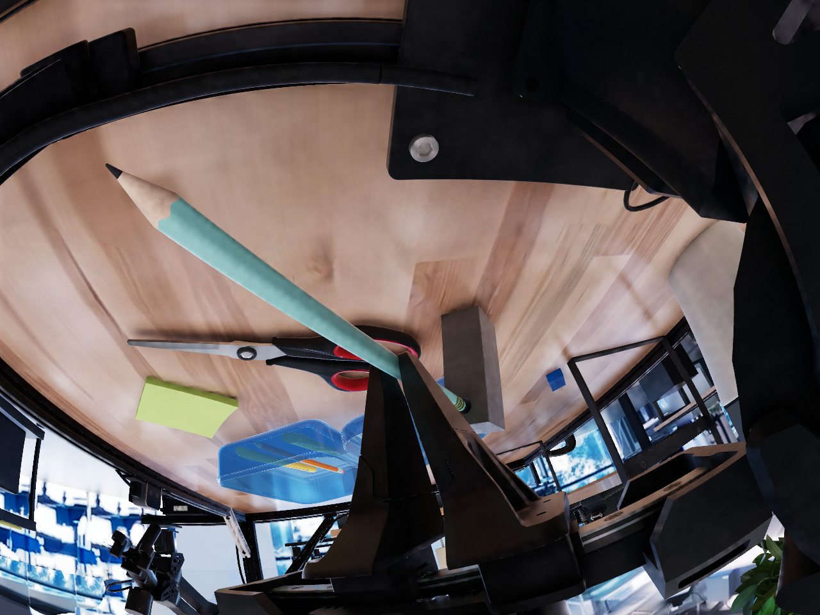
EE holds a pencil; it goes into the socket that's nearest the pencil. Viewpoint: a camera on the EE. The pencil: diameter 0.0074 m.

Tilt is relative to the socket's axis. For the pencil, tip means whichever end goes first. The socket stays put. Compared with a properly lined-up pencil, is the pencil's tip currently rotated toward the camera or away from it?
The tip is rotated 6° away from the camera.
